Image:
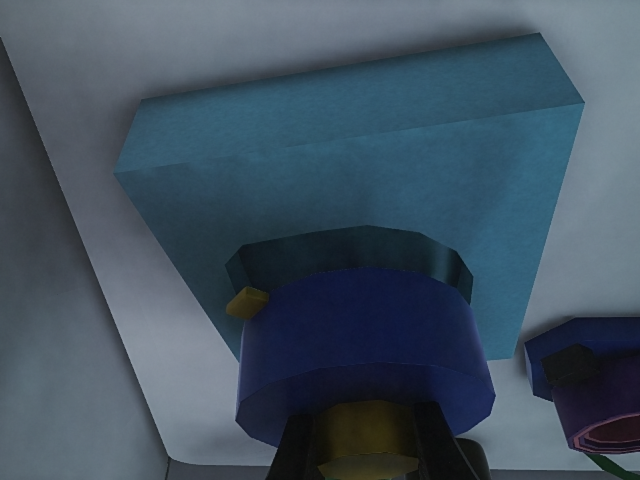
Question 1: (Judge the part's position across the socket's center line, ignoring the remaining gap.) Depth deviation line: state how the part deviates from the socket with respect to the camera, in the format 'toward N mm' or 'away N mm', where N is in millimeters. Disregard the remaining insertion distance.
away 5.1 mm

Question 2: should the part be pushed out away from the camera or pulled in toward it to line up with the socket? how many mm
pulled in toward the camera, 5.1 mm
